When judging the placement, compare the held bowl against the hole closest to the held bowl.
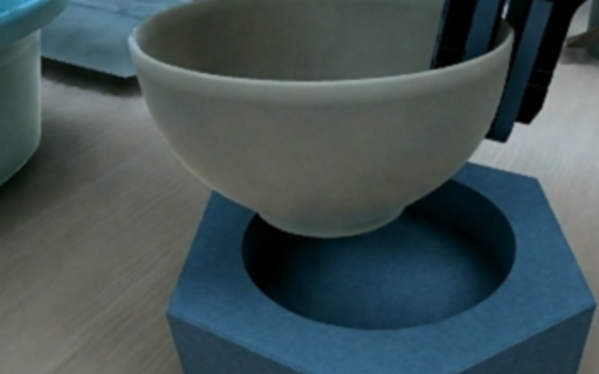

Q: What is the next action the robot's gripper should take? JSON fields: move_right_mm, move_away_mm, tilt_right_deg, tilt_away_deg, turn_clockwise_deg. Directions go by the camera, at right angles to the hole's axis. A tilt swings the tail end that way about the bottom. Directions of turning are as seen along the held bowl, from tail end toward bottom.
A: {"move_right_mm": 14.0, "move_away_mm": -14.4, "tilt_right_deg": -1, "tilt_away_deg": -3, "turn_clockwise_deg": 0}
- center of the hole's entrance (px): (378, 233)
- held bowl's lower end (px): (331, 195)
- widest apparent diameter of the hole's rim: 274 px
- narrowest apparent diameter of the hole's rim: 162 px
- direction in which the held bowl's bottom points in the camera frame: [0.00, 0.83, 0.56]
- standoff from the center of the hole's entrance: 5.2 mm
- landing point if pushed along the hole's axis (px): (332, 209)
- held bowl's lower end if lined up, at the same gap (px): (378, 219)
